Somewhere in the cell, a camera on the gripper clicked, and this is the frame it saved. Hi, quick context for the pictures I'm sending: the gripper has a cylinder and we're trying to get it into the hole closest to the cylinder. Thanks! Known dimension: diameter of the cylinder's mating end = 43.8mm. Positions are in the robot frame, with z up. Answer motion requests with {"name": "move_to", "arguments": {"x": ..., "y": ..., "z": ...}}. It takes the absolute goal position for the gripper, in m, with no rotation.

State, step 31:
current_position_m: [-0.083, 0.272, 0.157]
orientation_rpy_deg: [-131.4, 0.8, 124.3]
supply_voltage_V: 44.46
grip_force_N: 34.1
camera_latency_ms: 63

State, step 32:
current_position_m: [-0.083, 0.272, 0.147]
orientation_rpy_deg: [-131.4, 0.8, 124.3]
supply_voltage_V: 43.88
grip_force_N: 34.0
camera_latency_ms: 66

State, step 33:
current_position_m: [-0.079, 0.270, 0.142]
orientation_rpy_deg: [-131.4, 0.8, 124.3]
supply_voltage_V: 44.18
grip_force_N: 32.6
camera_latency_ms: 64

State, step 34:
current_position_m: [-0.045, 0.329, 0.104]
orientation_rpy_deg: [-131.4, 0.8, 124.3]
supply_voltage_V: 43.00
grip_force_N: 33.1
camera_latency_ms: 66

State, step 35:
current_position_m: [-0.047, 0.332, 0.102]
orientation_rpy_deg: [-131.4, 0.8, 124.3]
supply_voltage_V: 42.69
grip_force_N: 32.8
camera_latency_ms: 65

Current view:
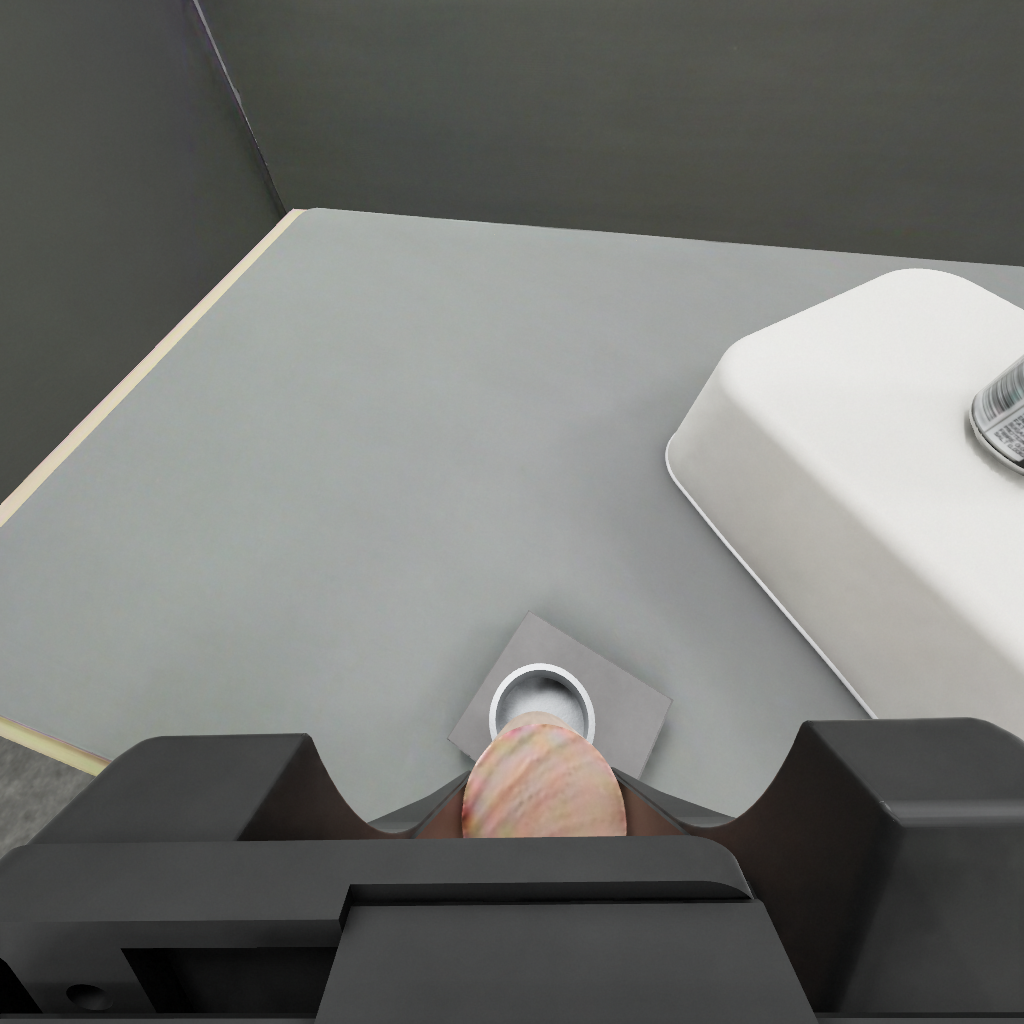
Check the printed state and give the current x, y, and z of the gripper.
[-0.047, 0.332, 0.102]

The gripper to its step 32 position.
{"name": "move_to", "arguments": {"x": -0.083, "y": 0.272, "z": 0.147}}
